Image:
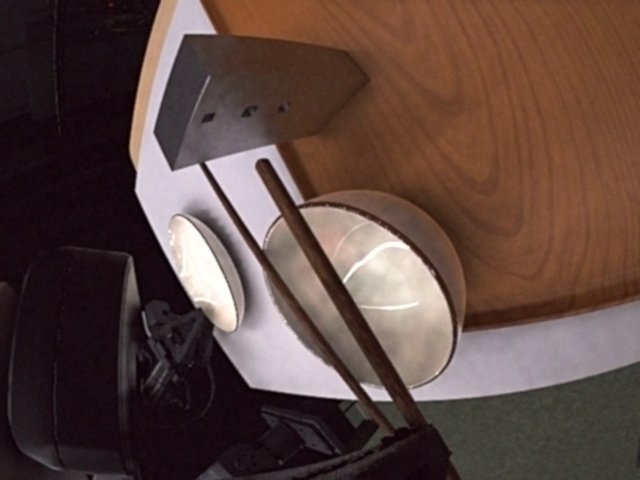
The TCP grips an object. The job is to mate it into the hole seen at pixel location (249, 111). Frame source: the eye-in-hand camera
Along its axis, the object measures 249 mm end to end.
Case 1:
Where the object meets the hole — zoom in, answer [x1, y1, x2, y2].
[160, 80, 340, 260]
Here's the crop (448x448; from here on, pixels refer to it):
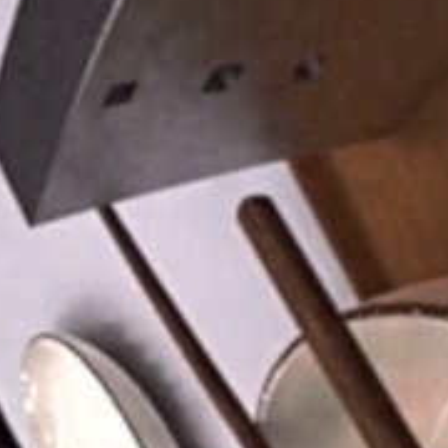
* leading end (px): x=251, y=205
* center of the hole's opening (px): x=223, y=78
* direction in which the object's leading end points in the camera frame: [-0.50, -0.82, 0.29]
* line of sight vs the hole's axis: 61°
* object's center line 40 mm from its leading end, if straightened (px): x=376, y=403
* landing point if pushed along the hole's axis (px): x=193, y=111
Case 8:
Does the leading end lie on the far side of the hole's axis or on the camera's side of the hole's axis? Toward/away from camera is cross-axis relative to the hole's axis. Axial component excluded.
far side
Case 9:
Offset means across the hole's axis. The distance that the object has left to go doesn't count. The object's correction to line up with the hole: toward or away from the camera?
Toward
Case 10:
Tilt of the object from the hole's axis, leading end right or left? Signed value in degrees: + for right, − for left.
1
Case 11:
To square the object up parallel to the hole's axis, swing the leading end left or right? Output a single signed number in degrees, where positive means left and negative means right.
1
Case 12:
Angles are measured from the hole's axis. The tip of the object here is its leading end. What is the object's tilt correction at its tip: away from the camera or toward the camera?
The tip needs 16° toward the camera.
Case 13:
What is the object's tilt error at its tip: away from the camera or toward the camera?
The tip is off by 16° away from the camera.
